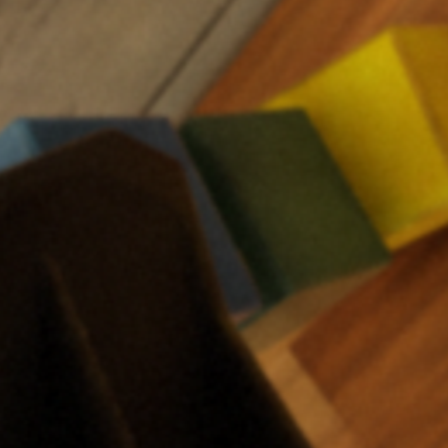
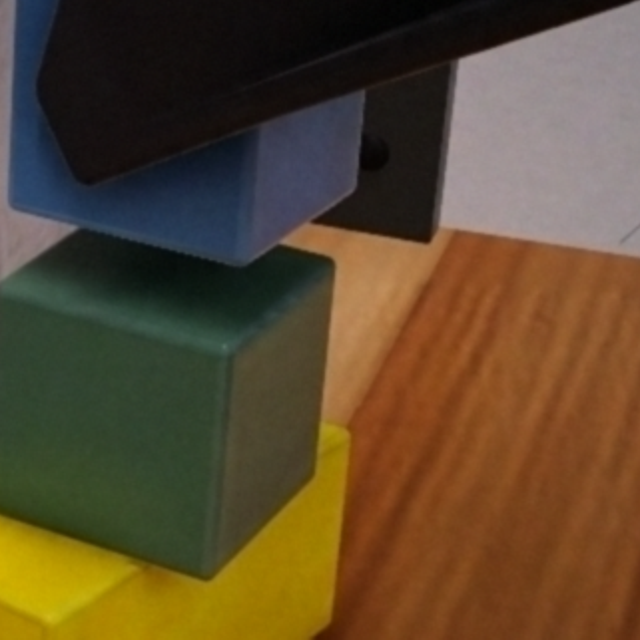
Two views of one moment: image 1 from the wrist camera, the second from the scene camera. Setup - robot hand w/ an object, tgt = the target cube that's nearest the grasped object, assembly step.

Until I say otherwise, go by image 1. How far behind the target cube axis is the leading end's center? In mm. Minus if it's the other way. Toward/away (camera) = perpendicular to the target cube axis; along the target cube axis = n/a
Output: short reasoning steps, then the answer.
Image 1: leading end at (146, 259), target cube at (172, 254)
Image 2: leading end at (183, 202), target cube at (168, 268)
Let g be the gap along the axis, d the offset away from image 1's camera, and s the offset downward in image 1
s ≈ 0.0 mm
In image 1 it looks 3.6 mm out along the axis: 0.64 g + 0.77 d = 3.6
In image 2 it looks 7.4 mm out along the axis: 0.91 g - 0.28 d - 0.29 s = 7.4
Solving: g = 7.6 mm, d = -1.7 mm
So: -1.7
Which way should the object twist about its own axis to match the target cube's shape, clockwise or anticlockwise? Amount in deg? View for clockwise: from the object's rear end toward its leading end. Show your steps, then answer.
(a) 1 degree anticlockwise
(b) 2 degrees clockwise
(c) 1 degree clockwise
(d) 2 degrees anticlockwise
Across its leading end, its midline runs from (102, 168) to (191, 354)
Matched to the target cube, that would run from (100, 169) to (193, 353)
So it's rolled about 2° clockwise
So: d
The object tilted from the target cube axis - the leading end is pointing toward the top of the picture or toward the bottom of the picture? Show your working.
Leading end at (146, 259)
10 mm back along its center line: (97, 266)
If it were straight, that would be at (96, 269)
The difference has a component of 2.5 px toward the top of the picture
At about 7.64 px/mm, that's 2.5 / 7.64 = 0.3 mm
Its rear end leans asin(0.3 / 10) = 2° that way, so its leading end points toward the bottom of the picture
So: Down
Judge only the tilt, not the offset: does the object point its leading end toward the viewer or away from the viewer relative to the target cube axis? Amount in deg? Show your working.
If it were straight, the object would be seen about 41° from end-on
It's seen about 40° from end-on
Its rear end leans 41 - 40 = 1° toward the viewer, so its leading end points away from the viewer
So: 1 degree away
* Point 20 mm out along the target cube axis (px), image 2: (180, 100)
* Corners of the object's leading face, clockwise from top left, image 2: (2, 211), (130, 141), (358, 193), (244, 272)
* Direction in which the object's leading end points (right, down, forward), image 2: [-0.04, 0.93, 0.36]
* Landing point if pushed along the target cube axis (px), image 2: (179, 264)
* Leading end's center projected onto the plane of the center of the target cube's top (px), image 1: (181, 252)
